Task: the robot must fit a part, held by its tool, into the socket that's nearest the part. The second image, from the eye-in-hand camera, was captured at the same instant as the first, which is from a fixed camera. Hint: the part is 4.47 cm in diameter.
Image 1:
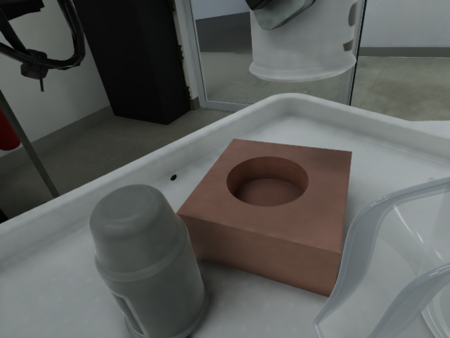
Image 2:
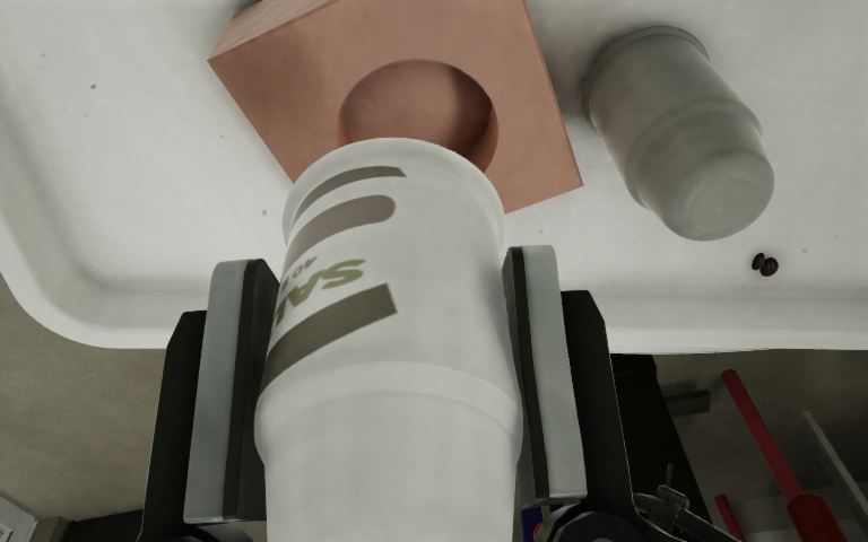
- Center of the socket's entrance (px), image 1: (266, 178)
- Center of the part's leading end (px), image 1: (300, 68)
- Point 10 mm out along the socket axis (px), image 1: (266, 164)
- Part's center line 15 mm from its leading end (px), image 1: (300, 30)
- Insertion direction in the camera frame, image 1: [0.11, 0.82, 0.57]
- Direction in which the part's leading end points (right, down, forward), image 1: [0.13, 0.83, 0.55]
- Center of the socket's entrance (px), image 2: (417, 137)
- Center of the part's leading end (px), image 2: (395, 228)
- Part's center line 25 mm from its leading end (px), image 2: (393, 318)
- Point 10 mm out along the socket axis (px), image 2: (418, 155)
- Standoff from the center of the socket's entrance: 65.7 mm
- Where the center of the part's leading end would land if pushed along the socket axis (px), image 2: (396, 87)
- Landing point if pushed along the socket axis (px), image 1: (294, 184)
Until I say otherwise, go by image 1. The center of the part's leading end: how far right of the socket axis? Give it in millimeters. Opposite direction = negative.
16.5
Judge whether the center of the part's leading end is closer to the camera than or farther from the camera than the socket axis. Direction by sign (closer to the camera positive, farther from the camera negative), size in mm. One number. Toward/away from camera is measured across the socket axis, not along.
5.4
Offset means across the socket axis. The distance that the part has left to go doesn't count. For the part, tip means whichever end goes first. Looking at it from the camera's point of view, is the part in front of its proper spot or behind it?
front
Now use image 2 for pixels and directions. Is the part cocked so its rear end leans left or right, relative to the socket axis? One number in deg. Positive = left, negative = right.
0
